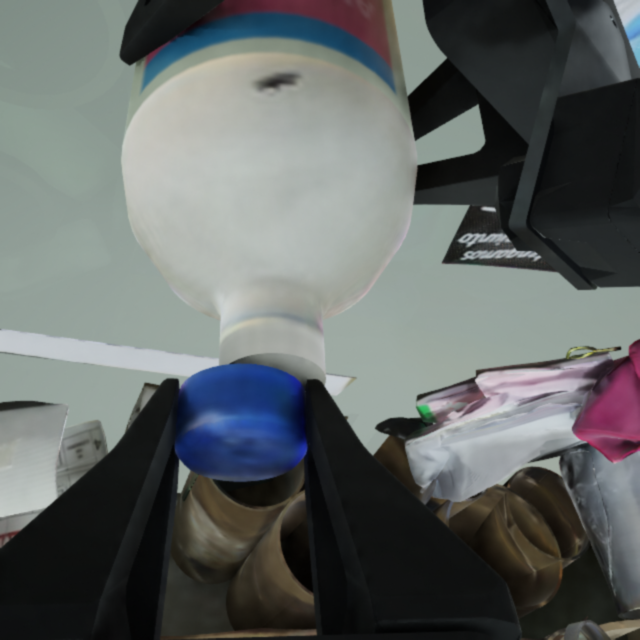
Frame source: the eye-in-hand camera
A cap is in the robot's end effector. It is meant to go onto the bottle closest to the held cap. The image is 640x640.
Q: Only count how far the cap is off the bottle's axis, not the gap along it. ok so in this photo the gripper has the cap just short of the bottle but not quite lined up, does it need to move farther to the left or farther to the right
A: farther to the right
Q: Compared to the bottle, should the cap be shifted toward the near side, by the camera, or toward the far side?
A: Toward the near side, 3 mm.
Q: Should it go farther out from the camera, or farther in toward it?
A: Farther in toward the camera, 3 mm.
